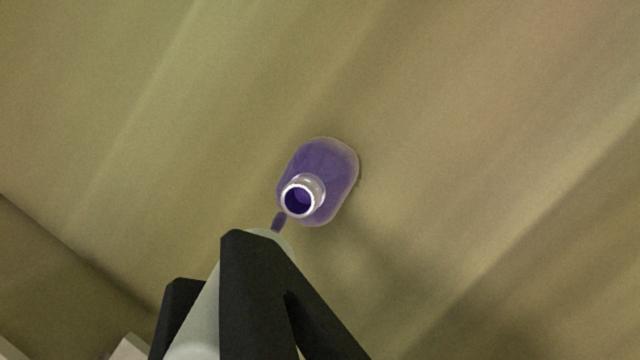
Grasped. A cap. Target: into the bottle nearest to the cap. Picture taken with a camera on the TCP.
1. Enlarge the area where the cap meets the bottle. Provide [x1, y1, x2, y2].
[240, 170, 340, 270]
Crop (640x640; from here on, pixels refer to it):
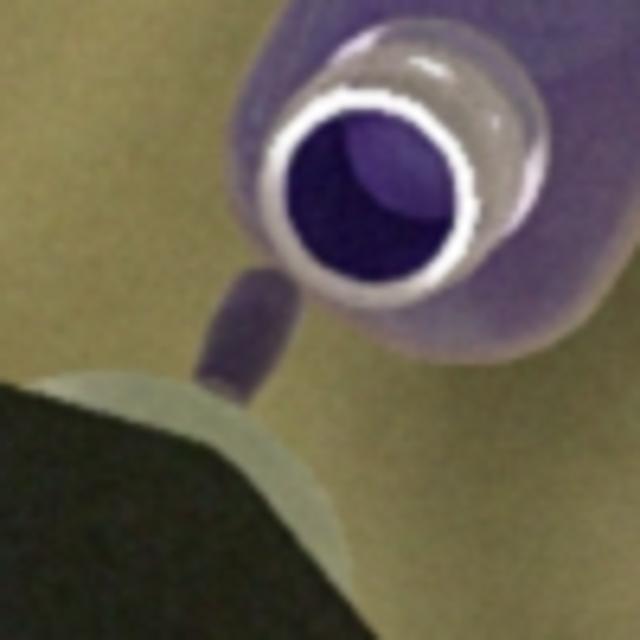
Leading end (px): (268, 294)
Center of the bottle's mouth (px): (369, 197)
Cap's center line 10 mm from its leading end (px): (225, 383)
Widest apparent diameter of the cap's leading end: 85 px
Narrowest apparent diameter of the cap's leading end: 76 px
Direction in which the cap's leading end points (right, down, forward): [0.11, -0.31, 0.94]

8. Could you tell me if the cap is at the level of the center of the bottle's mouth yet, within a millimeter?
No
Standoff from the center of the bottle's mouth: 13.8 mm
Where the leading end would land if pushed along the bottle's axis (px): (344, 218)
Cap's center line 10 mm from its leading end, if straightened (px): (204, 358)
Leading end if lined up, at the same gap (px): (295, 270)

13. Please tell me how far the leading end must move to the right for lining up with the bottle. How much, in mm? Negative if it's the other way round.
1.3

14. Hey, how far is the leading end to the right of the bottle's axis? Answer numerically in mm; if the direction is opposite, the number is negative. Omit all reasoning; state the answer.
-1.3

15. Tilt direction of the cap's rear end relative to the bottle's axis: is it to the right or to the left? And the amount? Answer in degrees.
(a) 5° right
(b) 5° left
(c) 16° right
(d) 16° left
a

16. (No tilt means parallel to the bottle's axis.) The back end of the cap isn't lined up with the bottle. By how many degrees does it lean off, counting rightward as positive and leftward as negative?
+5°

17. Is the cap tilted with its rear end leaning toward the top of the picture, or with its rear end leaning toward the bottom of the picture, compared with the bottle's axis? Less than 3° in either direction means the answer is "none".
Down

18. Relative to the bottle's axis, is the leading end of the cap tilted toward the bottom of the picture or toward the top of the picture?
Up

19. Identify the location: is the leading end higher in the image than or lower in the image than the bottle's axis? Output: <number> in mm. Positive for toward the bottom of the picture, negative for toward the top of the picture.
1.2
